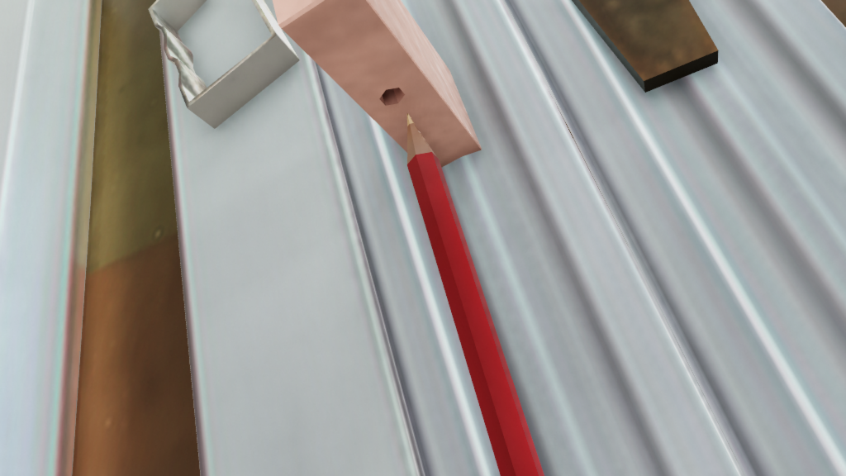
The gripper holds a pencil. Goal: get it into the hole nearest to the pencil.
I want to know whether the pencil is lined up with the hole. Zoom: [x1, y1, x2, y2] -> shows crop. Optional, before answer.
[310, 60, 450, 200]
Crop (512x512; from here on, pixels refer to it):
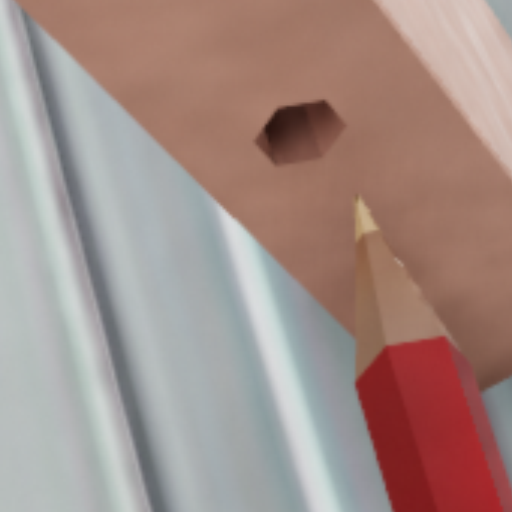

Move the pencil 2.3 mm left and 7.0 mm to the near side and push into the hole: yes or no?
Yes. It's already straight, so go ahead.
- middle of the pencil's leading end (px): [357, 197]
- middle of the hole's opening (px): [300, 133]
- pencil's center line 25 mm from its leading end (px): [446, 479]
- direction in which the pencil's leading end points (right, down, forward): [-0.25, -0.85, 0.47]
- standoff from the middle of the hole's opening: 1.2 mm
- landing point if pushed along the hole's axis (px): [352, 184]
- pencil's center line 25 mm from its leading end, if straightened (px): [454, 478]
